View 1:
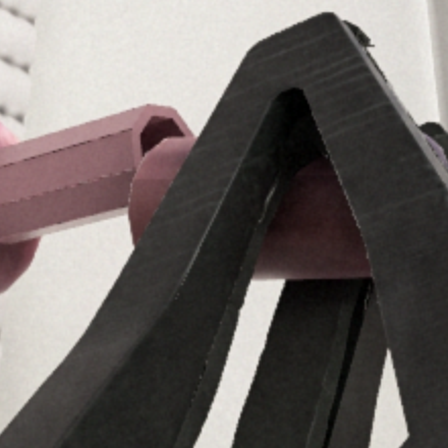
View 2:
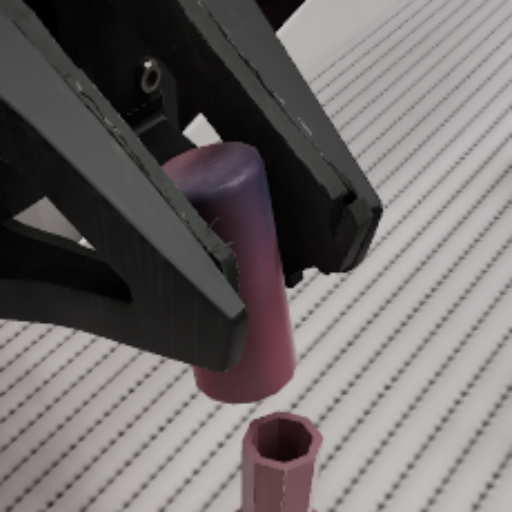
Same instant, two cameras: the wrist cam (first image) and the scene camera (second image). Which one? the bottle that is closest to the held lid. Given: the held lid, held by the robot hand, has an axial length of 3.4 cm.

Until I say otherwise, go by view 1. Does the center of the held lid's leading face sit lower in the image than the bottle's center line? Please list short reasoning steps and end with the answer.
Leading end at (171, 209), bottle at (166, 151)
Gap along the axis ≈ 5.9 mm
Pushed straight on, it lands at (133, 218)
Its miss has a component of 56.5 px down in the image
Scale that way ≈ 8.47 px/mm
Offset = 56.5 / 8.47 = 6.7 mm
Answer: Yes

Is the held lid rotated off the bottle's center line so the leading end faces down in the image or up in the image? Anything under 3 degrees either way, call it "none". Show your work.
Leading end at (171, 209)
20 mm back along its center line: (315, 205)
If it were straight, that would be at (312, 174)
The difference has a component of 30.9 px down in the image
At about 9.42 px/mm, that's 30.9 / 9.42 = 3.3 mm
Its tail end leans asin(3.3 / 20) = 9° that way, so its leading end points up in the image
Answer: Up

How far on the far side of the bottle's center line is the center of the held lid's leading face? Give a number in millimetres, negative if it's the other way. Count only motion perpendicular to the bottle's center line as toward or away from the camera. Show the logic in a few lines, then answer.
View 1: leading end at (171, 209), bottle at (166, 151)
View 2: leading end at (245, 372), bottle at (282, 439)
Let g be the gap along the axis, d the offset away from view 1's camera, and s the offset downward in view 1
s ≈ 6.7 mm
In view 1 it looks -1.1 mm out along the axis: 0.77 g + 0.64 d - 0.02 s = -1.1
In view 2 it looks 10.4 mm out along the axis: 0.66 g - 0.75 d + 0.02 s = 10.4
Solving: g = 5.8 mm, d = -8.5 mm
Answer: -8.5
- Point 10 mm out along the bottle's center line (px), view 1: (229, 134)
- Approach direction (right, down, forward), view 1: [-0.82, 0.24, 0.52]
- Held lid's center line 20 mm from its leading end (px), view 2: (222, 263)
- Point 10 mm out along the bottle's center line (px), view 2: (285, 394)
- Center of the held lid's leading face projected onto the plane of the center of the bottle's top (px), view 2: (245, 398)
